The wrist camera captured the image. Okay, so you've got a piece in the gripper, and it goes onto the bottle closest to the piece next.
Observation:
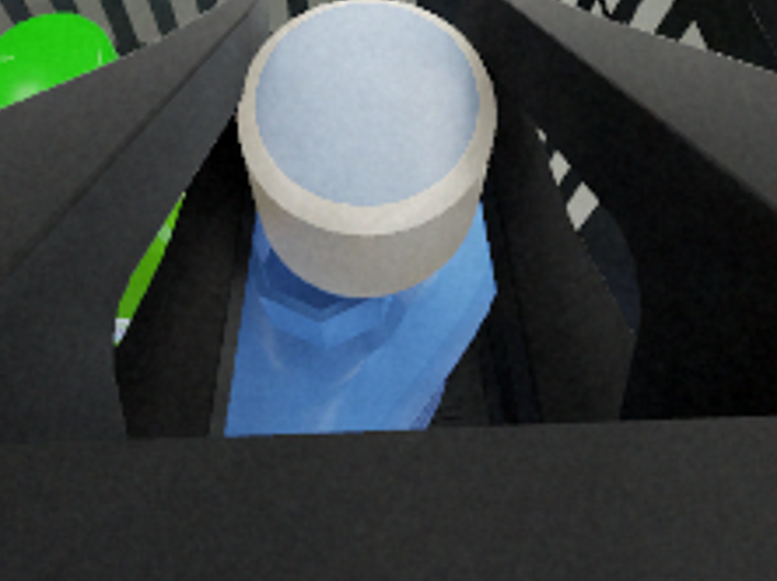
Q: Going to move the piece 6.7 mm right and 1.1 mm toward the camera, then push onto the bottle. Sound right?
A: Not yet. That move goes the wrong way. Swing the piece's back end 4 degrees toward the camera, pivoting on its lower end. Move the piece 6.7 mm left and 1.1 mm toward the camera. Then push it straight on.
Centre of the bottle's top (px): (323, 227)
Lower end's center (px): (367, 178)
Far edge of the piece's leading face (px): (357, 80)
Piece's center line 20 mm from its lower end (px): (367, 100)
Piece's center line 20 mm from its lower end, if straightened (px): (366, 111)
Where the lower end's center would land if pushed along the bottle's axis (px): (368, 213)
